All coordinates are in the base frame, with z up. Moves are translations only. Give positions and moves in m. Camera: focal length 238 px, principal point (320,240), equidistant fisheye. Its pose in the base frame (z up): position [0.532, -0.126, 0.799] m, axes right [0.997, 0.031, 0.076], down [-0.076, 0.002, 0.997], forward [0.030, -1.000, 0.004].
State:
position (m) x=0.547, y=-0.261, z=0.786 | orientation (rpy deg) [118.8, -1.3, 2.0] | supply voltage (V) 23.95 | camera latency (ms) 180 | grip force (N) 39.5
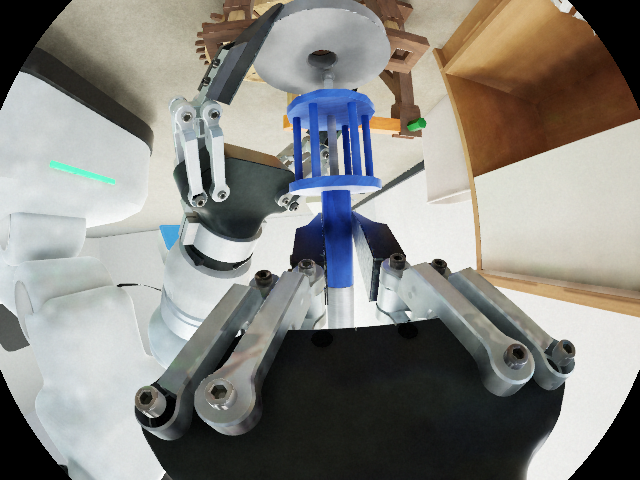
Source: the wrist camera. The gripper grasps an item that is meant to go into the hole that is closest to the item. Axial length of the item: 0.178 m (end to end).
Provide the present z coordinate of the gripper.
0.786
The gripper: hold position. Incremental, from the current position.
x=0.000, y=0.000, z=0.000
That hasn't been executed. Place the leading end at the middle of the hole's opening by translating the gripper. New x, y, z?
x=0.544, y=-0.252, z=0.784
